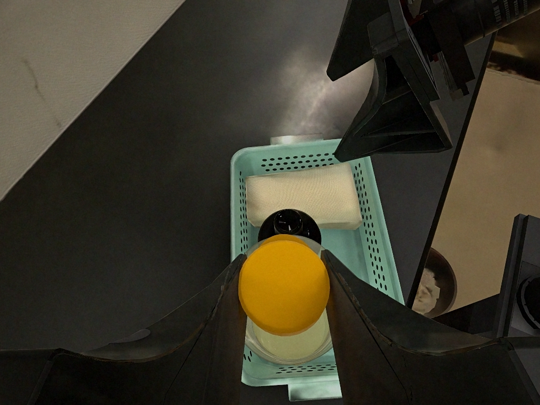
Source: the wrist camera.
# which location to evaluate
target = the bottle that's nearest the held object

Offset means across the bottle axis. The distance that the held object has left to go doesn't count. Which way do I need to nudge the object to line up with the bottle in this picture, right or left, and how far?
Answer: Left, 0.9 mm
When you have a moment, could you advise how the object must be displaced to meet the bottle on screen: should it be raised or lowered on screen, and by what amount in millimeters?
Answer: Raised, 17.6 mm
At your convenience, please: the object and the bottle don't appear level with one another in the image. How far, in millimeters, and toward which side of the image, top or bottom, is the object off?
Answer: Toward the bottom, 17.6 mm
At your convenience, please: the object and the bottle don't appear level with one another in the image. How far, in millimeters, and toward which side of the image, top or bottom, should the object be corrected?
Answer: Toward the top, 17.6 mm
